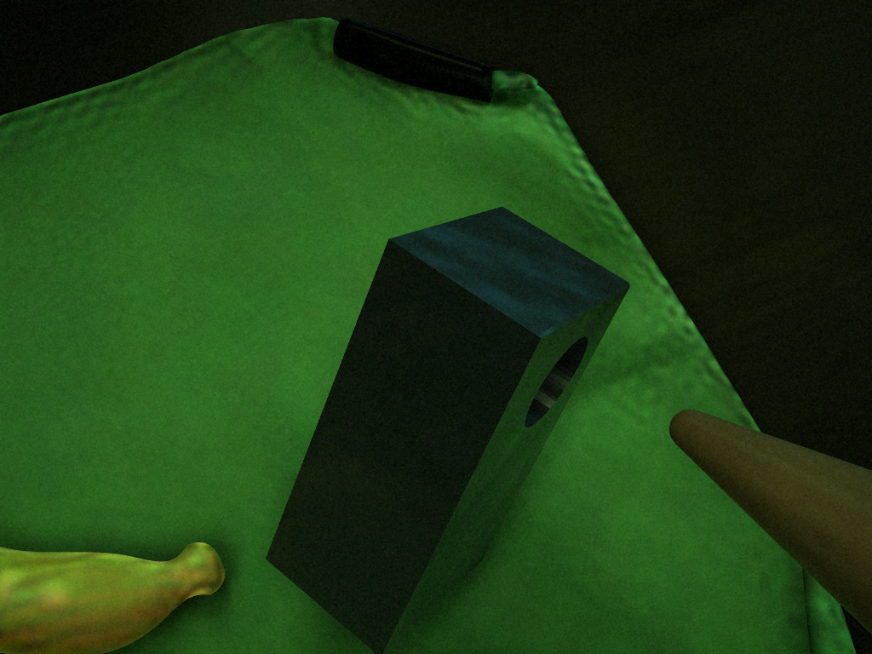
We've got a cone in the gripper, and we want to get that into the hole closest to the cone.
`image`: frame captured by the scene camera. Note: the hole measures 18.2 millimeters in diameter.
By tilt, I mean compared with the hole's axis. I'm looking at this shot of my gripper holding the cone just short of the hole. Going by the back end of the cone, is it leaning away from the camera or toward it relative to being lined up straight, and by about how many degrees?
Toward the camera, 4°

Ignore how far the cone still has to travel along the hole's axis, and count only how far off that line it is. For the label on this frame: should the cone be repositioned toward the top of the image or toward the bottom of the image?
Bottom
